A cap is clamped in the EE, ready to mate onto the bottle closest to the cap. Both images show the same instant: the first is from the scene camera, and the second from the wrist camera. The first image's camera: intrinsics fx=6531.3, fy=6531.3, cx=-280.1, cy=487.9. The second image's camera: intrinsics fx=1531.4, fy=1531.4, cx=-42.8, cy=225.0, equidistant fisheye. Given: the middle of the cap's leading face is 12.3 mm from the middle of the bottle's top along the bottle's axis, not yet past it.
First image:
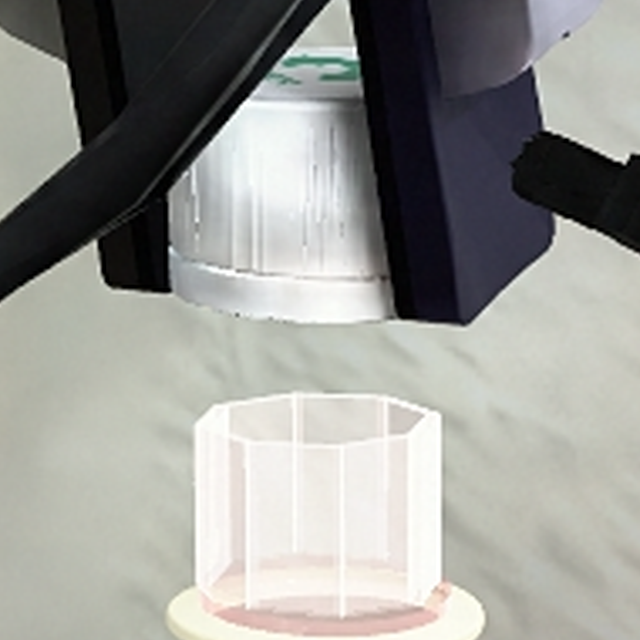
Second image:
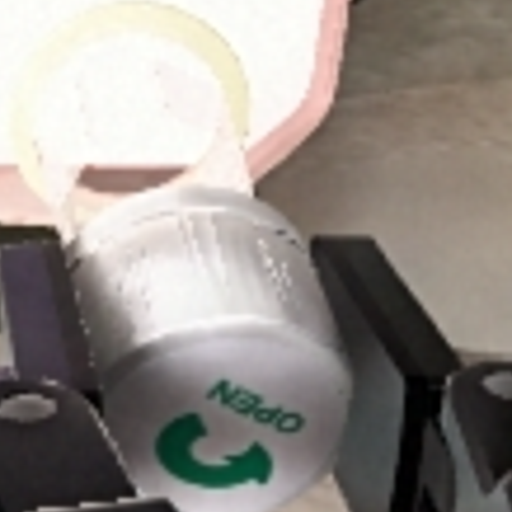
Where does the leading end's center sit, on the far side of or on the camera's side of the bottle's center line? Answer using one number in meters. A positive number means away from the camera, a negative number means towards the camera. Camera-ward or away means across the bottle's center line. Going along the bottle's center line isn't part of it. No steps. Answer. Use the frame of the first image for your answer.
0.0039
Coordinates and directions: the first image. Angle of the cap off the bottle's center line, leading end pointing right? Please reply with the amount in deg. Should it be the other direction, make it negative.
1
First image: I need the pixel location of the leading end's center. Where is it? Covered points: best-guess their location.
(325, 293)
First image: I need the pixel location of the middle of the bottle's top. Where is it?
(317, 419)
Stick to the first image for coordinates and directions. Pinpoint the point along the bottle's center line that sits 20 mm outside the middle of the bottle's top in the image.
(315, 228)
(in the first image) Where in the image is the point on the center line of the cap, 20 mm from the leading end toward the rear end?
(321, 102)
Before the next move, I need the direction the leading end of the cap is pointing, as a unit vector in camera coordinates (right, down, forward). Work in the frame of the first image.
[0.04, 0.97, 0.24]
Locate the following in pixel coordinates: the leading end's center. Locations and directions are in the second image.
(177, 297)
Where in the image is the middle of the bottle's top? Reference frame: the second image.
(155, 208)
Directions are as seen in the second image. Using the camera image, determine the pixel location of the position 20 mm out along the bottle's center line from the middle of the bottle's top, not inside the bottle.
(179, 313)
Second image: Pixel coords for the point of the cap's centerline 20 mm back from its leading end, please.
(205, 414)
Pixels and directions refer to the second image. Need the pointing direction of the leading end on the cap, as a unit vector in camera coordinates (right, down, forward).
[-0.04, -0.57, 0.82]
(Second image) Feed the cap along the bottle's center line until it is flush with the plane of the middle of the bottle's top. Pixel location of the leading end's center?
(162, 234)
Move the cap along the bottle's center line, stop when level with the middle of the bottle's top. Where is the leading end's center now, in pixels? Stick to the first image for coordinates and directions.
(326, 410)
